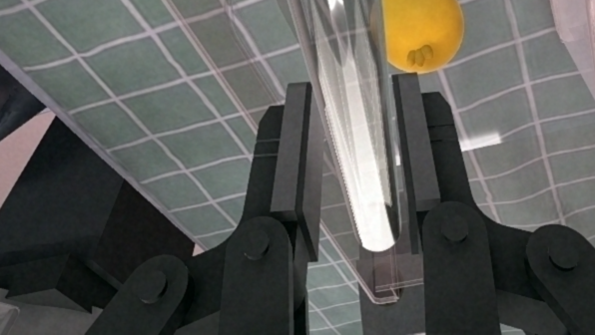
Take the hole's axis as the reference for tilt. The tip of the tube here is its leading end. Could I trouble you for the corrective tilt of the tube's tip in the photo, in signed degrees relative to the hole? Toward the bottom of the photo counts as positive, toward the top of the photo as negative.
-2.8°
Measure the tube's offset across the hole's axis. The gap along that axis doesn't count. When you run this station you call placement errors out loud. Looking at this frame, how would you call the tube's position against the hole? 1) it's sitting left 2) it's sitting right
2
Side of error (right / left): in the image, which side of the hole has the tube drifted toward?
Right
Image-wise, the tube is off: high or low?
Low
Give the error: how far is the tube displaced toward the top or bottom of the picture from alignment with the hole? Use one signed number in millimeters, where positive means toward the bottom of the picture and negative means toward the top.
+12 mm
